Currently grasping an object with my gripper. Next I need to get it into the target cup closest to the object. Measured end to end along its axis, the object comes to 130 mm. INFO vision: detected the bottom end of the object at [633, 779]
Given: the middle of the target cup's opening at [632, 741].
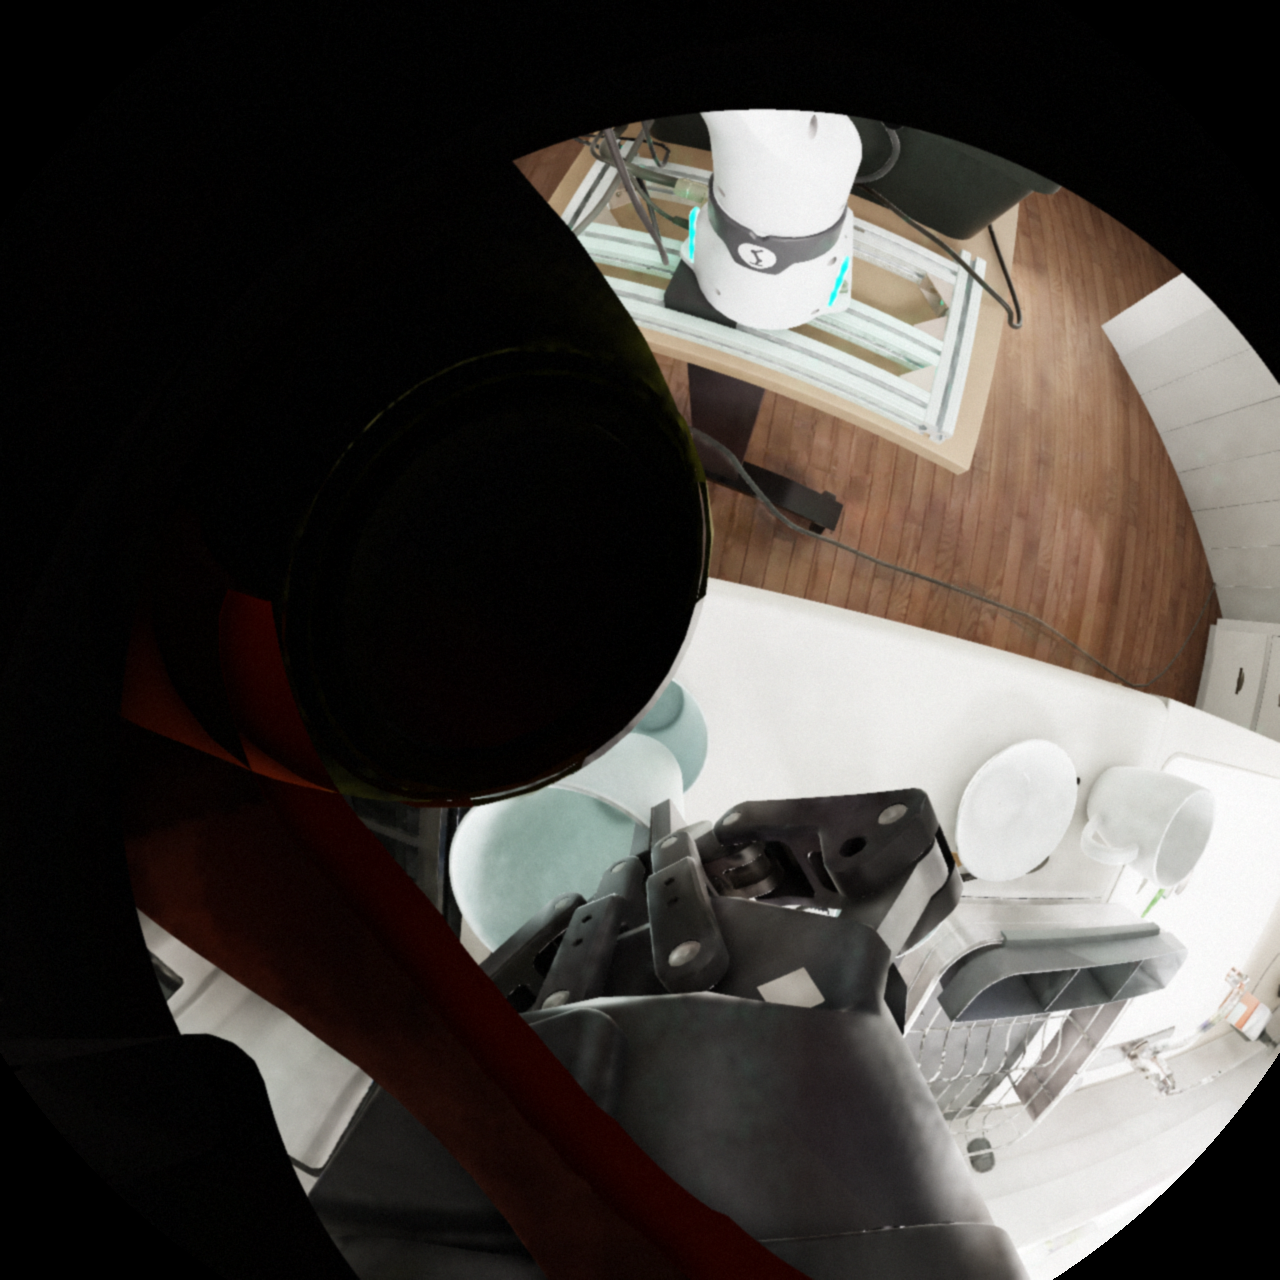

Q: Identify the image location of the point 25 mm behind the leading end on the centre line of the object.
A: [624, 794]

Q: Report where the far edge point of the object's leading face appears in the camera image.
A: [618, 819]

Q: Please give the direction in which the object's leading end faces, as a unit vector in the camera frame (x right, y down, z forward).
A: [0.18, -0.08, 0.98]

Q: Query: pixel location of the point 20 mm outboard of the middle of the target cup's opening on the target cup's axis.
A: [628, 751]

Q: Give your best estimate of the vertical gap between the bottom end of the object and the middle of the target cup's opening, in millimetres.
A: 8.0 mm

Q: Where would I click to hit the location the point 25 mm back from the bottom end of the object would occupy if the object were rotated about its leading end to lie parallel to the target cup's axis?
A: [628, 795]

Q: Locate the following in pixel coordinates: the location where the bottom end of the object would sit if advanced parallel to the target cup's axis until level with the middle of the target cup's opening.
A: [635, 774]

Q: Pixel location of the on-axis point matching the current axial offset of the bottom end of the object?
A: [631, 745]

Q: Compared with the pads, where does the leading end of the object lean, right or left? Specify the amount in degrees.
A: right, 8 deg

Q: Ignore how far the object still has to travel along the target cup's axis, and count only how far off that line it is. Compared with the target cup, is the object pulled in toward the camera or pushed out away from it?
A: Pushed out

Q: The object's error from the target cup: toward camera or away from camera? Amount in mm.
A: Away from camera, 18.4 mm.

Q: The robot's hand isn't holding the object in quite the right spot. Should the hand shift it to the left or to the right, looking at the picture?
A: It should shift it to the left.

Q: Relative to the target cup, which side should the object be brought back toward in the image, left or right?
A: Left

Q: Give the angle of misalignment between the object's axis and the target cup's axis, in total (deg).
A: 5 deg
